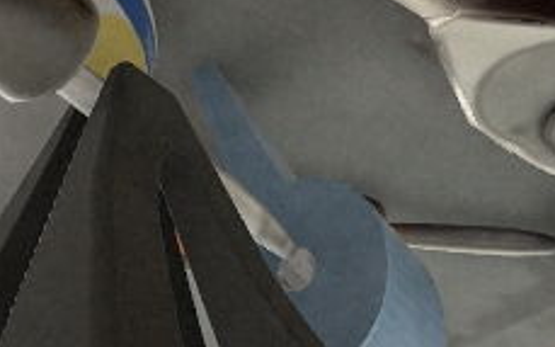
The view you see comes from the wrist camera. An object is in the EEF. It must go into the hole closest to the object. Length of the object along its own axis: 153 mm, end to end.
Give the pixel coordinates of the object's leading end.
(290,251)
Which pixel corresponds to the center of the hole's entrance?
(296,268)
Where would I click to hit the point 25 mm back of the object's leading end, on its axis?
(212,184)
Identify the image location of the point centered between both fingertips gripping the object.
(126,91)
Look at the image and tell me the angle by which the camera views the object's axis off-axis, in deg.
42
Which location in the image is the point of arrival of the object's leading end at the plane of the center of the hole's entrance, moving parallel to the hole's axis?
(300,261)
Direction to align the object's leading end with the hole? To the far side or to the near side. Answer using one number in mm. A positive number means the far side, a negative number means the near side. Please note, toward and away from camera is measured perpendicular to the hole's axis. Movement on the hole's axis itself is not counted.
0
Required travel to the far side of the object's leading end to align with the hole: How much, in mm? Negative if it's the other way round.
0
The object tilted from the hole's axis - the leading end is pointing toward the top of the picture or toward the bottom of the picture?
up
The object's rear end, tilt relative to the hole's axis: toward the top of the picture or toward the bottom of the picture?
down
